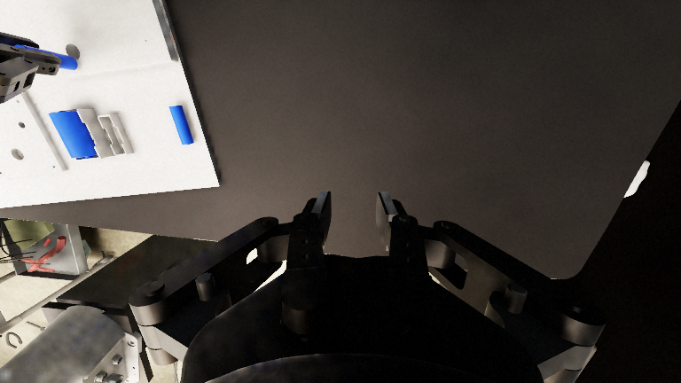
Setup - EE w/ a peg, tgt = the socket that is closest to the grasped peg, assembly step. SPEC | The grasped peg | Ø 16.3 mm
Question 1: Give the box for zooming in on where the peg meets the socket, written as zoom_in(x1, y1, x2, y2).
zoom_in(10, 10, 110, 110)
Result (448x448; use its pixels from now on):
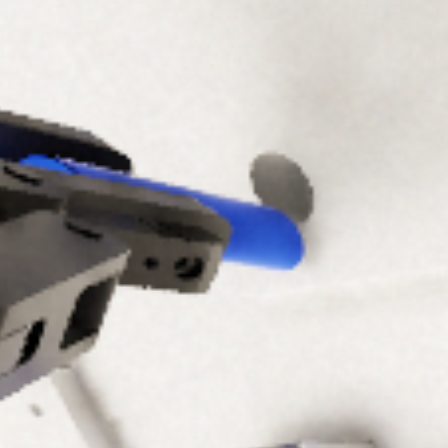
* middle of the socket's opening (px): (281, 187)
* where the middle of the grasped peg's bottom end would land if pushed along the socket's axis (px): (283, 240)
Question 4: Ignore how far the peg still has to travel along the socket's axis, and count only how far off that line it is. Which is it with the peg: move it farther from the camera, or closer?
Move it closer to the camera, 2.8 mm.
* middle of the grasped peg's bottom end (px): (272, 238)
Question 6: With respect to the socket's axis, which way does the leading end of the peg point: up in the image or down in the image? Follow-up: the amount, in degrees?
down, 2.8°
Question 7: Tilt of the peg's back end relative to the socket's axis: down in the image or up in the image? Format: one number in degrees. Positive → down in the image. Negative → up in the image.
-2.8
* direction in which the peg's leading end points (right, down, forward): [-0.07, -0.32, 0.95]
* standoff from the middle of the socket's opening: 2.8 mm
